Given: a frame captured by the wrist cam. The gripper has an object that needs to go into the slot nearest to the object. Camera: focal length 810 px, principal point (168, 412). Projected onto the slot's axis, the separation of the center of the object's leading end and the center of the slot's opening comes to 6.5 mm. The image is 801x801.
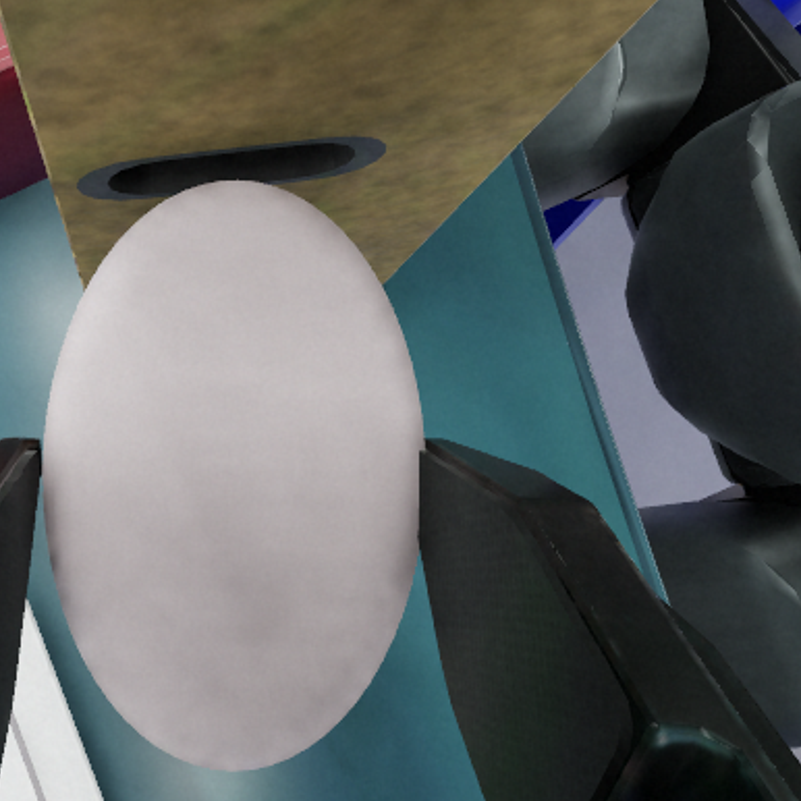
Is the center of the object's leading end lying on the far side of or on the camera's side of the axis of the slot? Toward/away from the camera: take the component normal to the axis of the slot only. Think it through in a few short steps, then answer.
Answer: Leading end at (236, 180), slot at (231, 170)
Gap along the axis ≈ 6.5 mm
Pushed straight in, it lands at (230, 134)
Its miss has a component of 35.1 px towards the camera
Scale that way ≈ 3.05 px/mm
Offset = 35.1 / 3.05 = 11.5 mm
Final answer: camera's side
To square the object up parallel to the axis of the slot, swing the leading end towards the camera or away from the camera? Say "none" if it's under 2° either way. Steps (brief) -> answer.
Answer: If it were straight, the object would be seen about 67° from end-on
It's seen about 70° from end-on
Its rear end leans 70 - 67 = 3° away from the camera, so its leading end points towards the camera
Final answer: away
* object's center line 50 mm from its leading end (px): (232, 557)
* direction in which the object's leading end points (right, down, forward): [0.02, -1.00, 0.06]
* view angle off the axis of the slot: 67°
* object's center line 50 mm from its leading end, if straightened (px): (288, 557)
